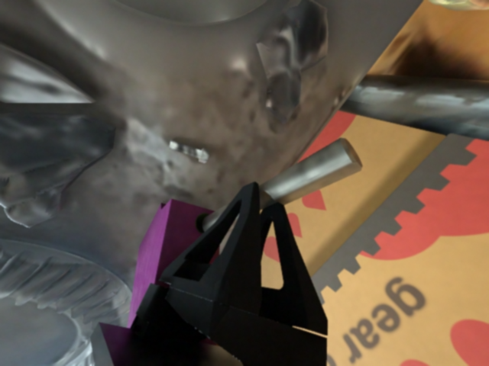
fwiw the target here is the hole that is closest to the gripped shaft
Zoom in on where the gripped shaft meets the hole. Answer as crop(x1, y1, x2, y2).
crop(170, 170, 270, 270)
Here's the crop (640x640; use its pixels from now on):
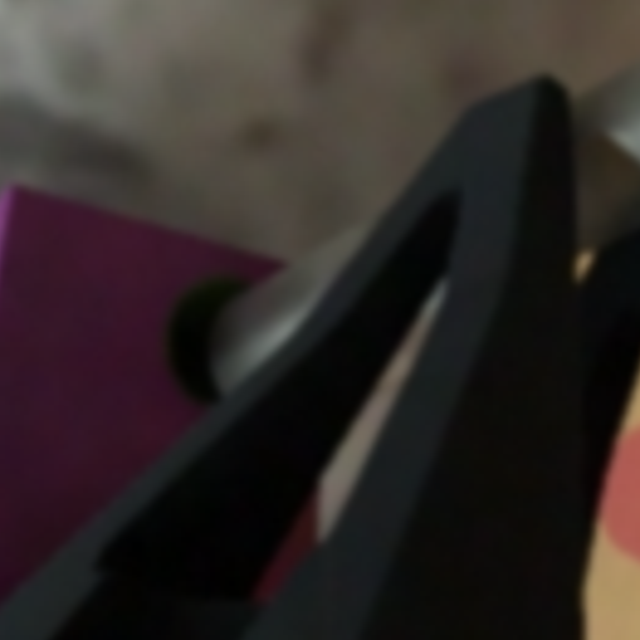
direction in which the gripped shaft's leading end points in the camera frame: [-0.67, 0.43, 0.60]
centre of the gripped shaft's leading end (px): x=263, y=360
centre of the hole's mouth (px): x=234, y=347
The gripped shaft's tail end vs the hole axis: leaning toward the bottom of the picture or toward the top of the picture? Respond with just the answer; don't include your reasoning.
down
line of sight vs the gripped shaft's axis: 38 deg
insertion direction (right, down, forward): [-0.63, 0.46, 0.63]
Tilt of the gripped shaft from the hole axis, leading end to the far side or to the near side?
near side
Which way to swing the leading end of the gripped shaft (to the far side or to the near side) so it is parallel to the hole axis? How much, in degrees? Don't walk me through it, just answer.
far side, 2 deg
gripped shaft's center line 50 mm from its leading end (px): x=497, y=239
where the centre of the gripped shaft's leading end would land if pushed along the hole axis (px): x=258, y=364
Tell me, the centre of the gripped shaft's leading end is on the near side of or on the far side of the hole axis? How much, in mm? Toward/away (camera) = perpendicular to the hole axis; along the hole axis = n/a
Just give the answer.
far side, 2.1 mm
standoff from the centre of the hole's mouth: 1.5 mm
